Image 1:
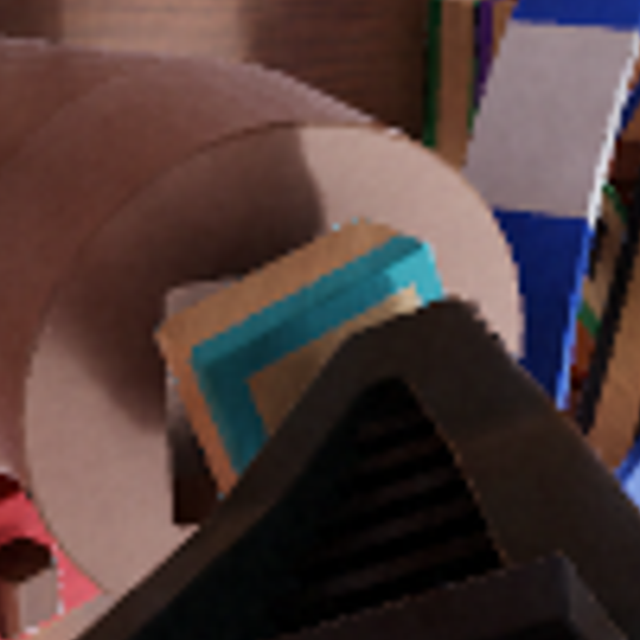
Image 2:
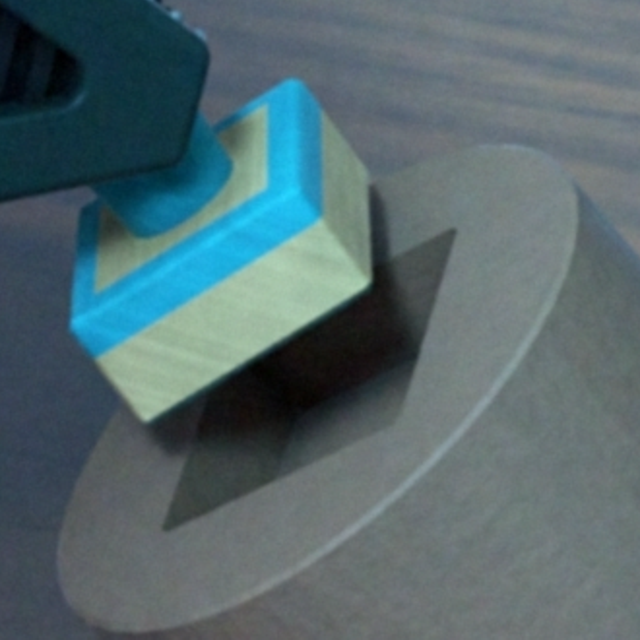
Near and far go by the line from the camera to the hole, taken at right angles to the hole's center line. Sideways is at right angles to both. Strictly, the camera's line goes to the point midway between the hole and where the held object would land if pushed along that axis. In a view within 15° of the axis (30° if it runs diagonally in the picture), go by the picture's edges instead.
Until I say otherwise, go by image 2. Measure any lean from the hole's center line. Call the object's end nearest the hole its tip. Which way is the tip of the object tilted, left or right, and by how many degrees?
Left, 5 degrees

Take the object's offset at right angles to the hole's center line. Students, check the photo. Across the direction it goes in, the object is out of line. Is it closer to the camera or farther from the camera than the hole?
Farther

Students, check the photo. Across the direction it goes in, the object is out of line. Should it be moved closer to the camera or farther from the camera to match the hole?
Closer

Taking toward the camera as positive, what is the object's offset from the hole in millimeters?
-7.2 mm

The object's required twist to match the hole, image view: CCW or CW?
CW

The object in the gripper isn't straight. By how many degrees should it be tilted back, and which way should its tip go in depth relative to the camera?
2°, tip away from the camera

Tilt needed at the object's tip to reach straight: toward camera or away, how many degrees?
Away, 2°
